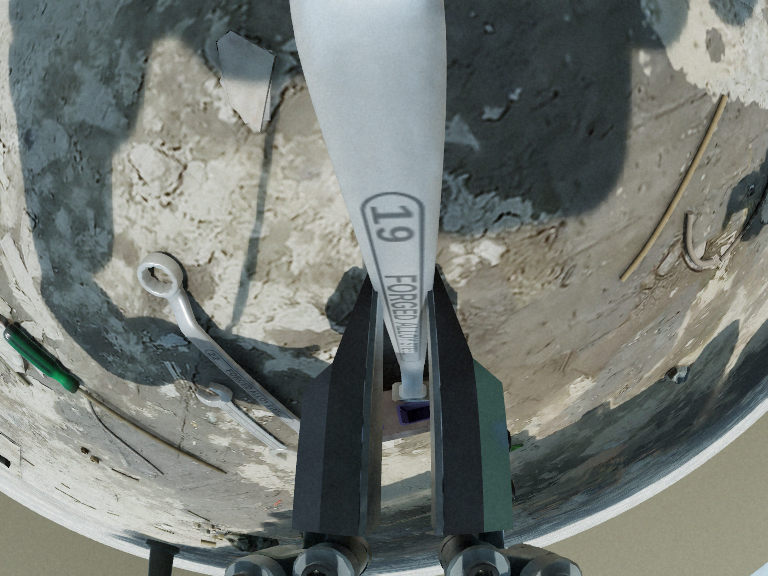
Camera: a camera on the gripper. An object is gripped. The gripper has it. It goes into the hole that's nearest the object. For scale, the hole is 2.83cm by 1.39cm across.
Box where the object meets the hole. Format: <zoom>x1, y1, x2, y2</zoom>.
<zoom>350, 330, 480, 460</zoom>
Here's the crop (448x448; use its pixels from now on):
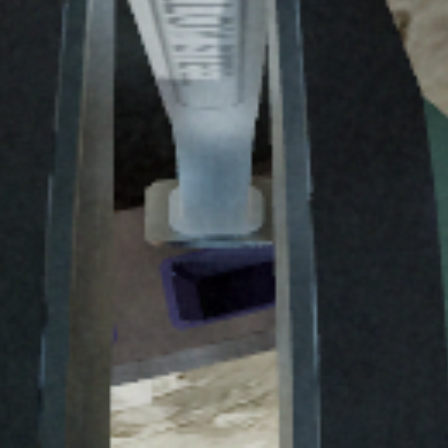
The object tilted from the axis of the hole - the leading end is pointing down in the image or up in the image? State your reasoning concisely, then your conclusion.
Leading end at (217, 219)
50 mm back along its center line: (214, 192)
If it were straight, that would be at (163, 163)
The difference has a component of 30.8 px down in the image
At about 6.41 px/mm, that's 30.8 / 6.41 = 4.8 mm
Its back end leans asin(4.8 / 50) = 6° that way, so its leading end points up in the image
So: up
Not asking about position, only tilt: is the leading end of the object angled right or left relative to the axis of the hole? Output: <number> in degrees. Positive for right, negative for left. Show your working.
Leading end at (217, 219)
50 mm back along its center line: (214, 192)
If it were straight, that would be at (163, 163)
The difference has a component of 49.4 px right
At about 6.54 px/mm, that's 49.4 / 6.54 = 7.6 mm
Its back end leans asin(7.6 / 50) = 9° that way, so its leading end points left
So: -9
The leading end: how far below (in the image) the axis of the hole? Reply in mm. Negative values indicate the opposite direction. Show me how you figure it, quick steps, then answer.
Leading end at (217, 219), hole at (240, 277)
Gap along the axis ≈ 21.7 mm
Pushed straight in, it lands at (234, 236)
Its miss has a component of 40.9 px up in the image
Scale that way ≈ 4.68 px/mm
Offset = 40.9 / 4.68 = 8.7 mm
So: -8.7
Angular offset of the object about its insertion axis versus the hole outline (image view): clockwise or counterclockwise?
clockwise
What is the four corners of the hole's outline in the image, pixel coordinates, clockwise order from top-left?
(168, 262), (298, 228), (314, 291), (181, 325)
